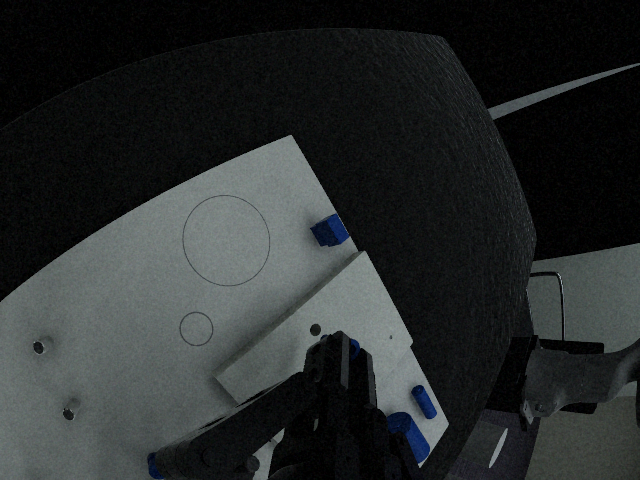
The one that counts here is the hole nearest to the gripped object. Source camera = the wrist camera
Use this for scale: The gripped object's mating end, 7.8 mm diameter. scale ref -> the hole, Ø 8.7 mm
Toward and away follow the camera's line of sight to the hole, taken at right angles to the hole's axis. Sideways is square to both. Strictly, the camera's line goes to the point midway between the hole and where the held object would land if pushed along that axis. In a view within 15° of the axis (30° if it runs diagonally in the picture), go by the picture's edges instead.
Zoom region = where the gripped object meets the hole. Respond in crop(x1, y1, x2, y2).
crop(240, 280, 340, 380)
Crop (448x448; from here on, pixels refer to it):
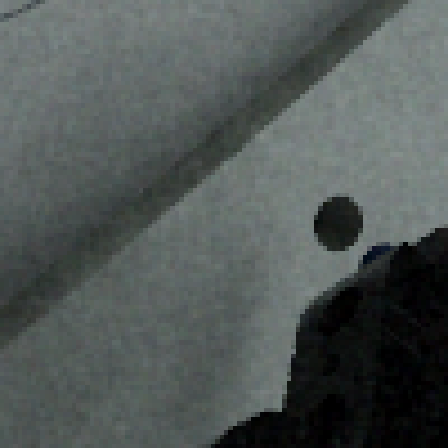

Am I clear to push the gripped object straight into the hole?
No. Tilt the gripped object's tail end 5.3 deg toward the top of the picture, pivoting on its leading end. Shift the gripped object 5.5 mm toward the top of the picture and 8.1 mm away from the viewer. Then guide it straight in.
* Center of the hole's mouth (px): (339, 223)
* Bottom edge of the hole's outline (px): (333, 251)
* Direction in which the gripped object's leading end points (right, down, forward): [-0.52, 0.08, 0.85]
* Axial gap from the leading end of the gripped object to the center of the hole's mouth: 24.8 mm
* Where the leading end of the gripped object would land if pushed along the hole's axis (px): (288, 248)
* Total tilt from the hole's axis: 5.4 deg
